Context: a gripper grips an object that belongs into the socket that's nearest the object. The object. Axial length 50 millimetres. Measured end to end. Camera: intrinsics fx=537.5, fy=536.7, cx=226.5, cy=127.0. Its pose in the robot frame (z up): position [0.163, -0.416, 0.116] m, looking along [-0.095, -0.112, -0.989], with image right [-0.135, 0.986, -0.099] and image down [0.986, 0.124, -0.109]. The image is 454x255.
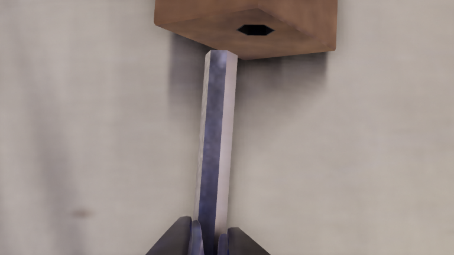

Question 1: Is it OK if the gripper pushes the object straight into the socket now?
No. Tilt the object's rear end 3° farther from the camera, pivoting on its leading end. Move the object 6 mm right and 4 mm farther from the camera. Then slide it straight in.
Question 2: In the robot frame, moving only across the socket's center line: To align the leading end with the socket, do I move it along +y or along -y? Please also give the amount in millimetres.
5 mm +y
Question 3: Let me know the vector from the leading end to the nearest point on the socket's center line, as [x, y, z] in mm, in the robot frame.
[-0.4, 5.3, -4.2]
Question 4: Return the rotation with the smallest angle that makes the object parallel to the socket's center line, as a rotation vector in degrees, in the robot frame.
[0, 3, 0]
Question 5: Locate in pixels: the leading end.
(221, 55)
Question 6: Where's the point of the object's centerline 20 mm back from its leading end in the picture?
(213, 172)
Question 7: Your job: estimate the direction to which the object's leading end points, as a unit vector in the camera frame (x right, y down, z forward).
[0.07, -0.99, 0.16]
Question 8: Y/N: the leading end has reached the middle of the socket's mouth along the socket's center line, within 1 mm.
No
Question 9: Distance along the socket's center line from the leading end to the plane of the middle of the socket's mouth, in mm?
6 mm
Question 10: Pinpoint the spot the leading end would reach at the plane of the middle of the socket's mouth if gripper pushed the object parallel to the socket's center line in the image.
(223, 22)
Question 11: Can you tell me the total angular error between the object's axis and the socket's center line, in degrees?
3
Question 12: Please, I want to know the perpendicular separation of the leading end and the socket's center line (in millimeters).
7
